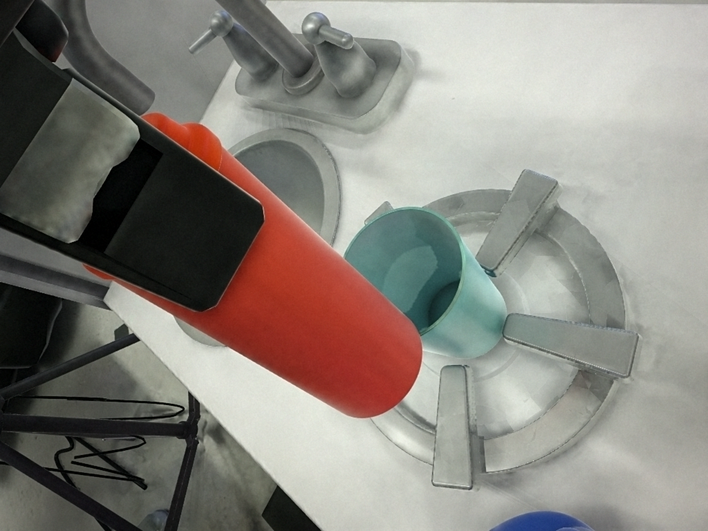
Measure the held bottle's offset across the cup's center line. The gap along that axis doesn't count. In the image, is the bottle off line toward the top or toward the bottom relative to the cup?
Toward the bottom
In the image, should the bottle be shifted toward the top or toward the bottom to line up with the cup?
Toward the top
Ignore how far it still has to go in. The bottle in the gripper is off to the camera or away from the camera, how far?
To the camera, 12.9 mm.
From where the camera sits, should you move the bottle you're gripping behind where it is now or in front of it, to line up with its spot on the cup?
Behind
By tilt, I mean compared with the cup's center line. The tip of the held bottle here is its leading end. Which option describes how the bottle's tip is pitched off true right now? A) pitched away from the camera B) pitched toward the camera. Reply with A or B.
B
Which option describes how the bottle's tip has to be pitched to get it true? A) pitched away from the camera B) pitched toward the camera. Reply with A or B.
A
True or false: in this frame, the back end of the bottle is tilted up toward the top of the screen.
True
